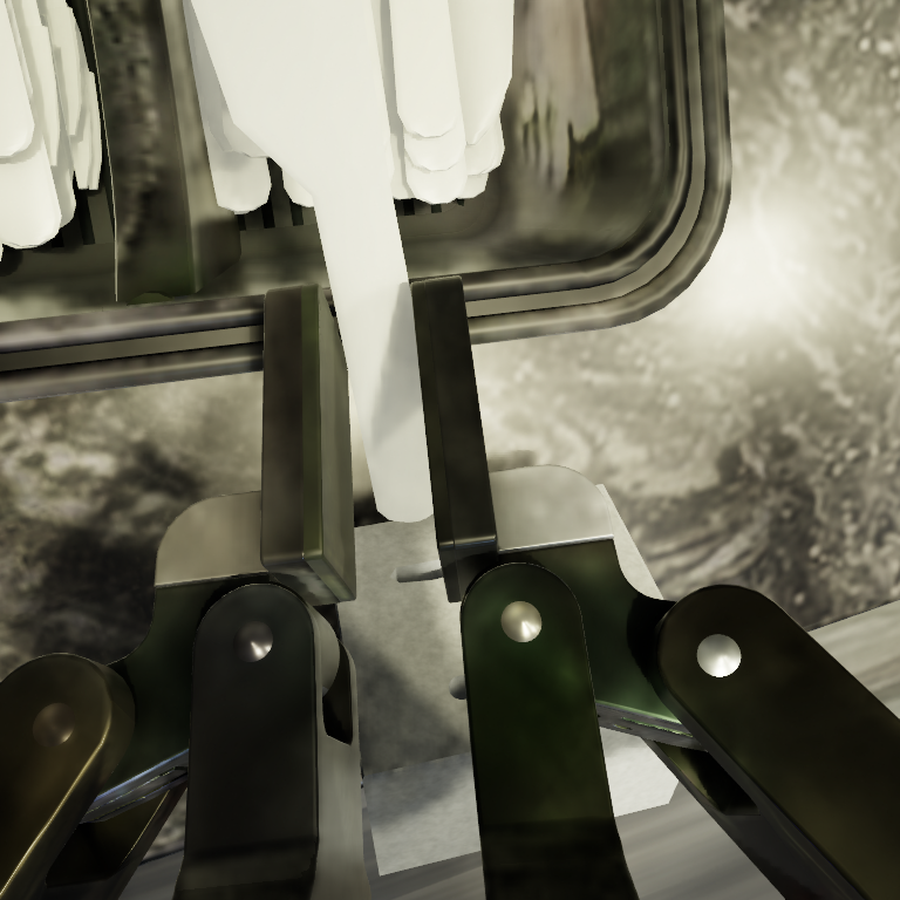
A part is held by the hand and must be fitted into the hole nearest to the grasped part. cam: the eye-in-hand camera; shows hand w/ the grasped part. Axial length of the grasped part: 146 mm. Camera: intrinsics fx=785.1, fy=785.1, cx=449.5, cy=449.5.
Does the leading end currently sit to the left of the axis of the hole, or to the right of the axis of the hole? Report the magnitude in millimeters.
Left, 1.9 mm
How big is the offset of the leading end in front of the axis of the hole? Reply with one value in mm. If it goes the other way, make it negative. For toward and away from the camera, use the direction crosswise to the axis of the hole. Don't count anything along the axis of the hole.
2.6
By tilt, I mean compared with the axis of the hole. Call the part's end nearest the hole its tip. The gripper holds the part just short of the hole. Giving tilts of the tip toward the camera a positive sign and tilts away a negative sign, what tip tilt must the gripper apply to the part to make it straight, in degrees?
+8°
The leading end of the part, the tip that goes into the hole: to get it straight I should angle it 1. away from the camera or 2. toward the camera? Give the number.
2
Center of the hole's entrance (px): (430, 570)
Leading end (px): (418, 517)
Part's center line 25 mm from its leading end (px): (396, 430)
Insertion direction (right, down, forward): [0.00, 0.73, 0.69]
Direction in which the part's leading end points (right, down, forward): [0.10, 0.62, 0.78]
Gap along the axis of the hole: 19.0 mm
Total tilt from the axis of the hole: 10°
